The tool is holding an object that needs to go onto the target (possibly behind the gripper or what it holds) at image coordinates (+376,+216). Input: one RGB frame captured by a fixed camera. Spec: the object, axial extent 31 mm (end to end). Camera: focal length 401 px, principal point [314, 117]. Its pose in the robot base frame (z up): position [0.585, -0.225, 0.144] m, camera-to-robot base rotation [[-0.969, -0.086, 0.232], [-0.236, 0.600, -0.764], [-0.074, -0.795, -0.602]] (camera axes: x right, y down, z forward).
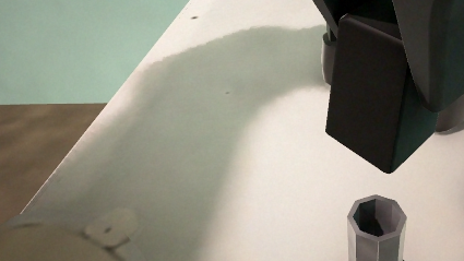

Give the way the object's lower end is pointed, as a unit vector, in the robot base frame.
[0.10, -0.10, -0.99]

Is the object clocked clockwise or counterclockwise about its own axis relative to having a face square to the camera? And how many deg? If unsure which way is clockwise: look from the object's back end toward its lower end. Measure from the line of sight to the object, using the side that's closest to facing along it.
31 deg clockwise

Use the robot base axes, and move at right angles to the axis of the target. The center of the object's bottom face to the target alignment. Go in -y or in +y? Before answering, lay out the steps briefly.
Move right ≈ -0.2 mm, along [-1.00, -0.09, 0.00]
Move away from the camera ≈ -8.4 mm, along [0.09, -1.00, 0.00]
y: -0.2 × -0.09 + -8.4 × -1.0 = 8.4 mm
Answer: +y

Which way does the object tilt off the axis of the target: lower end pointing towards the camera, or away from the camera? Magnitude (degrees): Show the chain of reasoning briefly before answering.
If it were straight, the object would be seen about 51° from end-on
It's seen about 45° from end-on
Its back end leans 51 - 45 = 6° towards the camera, so its lower end points away from the camera
Answer: 6 deg away

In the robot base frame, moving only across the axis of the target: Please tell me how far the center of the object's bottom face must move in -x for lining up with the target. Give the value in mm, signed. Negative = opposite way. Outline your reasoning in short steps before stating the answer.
Move right ≈ -0.2 mm, along [-1.00, -0.09, 0.00]
Move away from the camera ≈ -8.4 mm, along [0.09, -1.00, 0.00]
x: -0.2 × -1.0 + -8.4 × 0.09 = -0.6 mm
Answer: 0.6

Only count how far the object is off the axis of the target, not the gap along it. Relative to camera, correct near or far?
Near

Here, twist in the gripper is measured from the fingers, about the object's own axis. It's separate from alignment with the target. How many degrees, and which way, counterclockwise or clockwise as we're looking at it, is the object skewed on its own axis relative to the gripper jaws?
7 degrees counterclockwise

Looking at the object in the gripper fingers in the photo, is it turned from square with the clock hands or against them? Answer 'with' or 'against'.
against

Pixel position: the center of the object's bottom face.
[380, 130]

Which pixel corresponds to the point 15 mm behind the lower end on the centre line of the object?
[388, 81]

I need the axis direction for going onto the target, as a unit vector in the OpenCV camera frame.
[0.07, 0.79, 0.60]

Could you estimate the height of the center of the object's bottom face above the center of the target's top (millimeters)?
21.8

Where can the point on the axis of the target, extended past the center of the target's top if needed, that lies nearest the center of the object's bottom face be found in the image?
[378, 153]

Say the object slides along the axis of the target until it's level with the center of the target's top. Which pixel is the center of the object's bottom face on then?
[378, 192]
